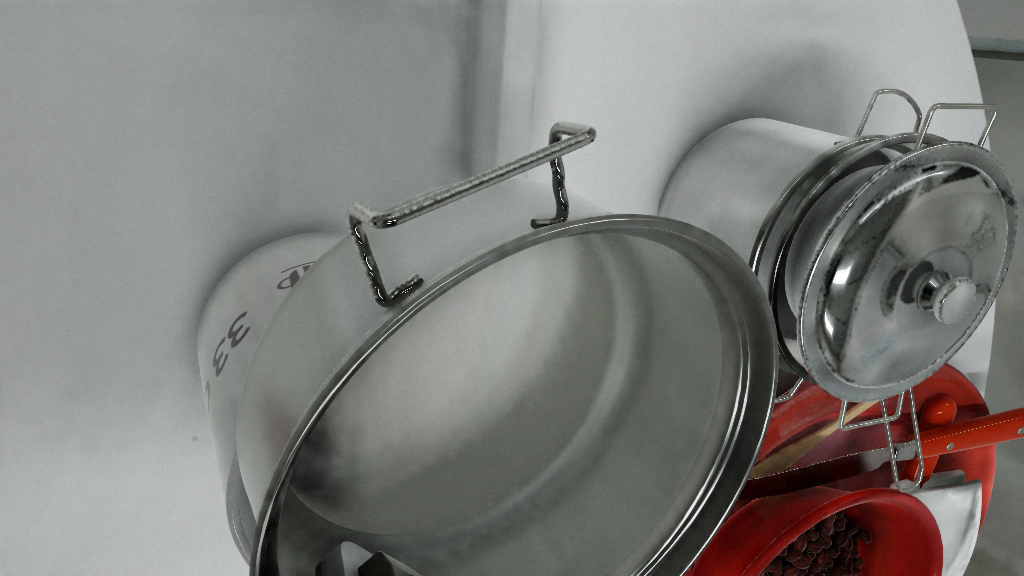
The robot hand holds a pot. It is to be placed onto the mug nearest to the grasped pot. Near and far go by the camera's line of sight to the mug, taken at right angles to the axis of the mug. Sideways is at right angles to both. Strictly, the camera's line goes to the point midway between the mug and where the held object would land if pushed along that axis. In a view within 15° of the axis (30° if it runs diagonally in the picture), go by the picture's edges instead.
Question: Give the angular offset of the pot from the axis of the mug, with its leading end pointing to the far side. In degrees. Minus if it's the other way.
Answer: -9
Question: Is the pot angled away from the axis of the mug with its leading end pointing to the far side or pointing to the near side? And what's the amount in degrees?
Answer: 9° to the near side
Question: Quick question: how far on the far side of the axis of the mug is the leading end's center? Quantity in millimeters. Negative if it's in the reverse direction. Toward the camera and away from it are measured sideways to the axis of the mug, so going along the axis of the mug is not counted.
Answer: -40.2
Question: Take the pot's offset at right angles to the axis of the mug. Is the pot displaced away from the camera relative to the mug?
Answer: No
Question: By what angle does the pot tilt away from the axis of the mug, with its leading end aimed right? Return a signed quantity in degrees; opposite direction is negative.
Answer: -3
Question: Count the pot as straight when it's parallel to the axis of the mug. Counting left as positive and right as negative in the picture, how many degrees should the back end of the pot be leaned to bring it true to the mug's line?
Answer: 3°
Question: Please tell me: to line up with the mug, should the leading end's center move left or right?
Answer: left
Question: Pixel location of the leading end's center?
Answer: [457, 379]
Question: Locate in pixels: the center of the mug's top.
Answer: [387, 481]
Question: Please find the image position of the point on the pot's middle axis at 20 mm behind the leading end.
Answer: [505, 435]
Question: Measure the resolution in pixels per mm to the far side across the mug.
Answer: 3.1
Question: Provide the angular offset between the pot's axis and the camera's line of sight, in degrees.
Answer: 43
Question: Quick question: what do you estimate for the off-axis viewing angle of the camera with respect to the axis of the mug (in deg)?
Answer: 37
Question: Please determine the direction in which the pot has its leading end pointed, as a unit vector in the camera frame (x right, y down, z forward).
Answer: [-0.50, -0.43, 0.76]
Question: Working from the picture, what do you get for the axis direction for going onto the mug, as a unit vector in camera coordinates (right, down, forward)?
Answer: [-0.40, -0.34, 0.85]
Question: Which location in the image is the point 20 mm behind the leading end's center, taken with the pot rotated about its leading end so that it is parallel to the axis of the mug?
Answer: [494, 427]
